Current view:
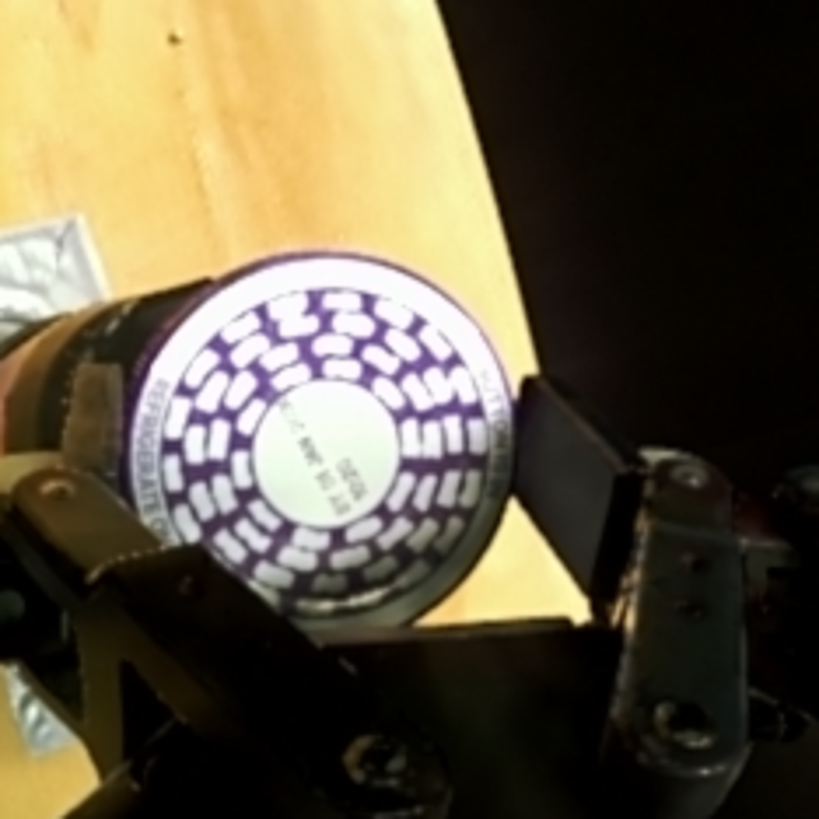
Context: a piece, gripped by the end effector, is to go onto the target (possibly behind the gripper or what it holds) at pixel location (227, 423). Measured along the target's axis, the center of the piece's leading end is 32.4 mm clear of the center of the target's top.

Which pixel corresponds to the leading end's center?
(318,449)
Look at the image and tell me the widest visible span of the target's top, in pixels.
302
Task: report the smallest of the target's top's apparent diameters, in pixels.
262
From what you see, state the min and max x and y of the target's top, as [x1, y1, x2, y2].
[83, 276, 351, 574]
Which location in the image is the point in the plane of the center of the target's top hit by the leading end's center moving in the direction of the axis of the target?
(226,472)
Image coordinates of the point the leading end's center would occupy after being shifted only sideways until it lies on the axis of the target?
(317,393)
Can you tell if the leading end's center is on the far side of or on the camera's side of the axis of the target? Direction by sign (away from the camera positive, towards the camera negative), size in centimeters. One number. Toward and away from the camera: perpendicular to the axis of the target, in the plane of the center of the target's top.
-0.3
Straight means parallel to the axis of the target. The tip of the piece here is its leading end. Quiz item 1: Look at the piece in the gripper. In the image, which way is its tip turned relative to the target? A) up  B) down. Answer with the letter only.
A
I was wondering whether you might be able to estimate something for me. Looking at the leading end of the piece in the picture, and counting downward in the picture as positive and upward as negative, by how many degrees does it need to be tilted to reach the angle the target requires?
+7.3°
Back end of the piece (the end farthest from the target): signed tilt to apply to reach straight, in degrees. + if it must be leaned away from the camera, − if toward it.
25.2°
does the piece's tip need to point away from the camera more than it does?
no
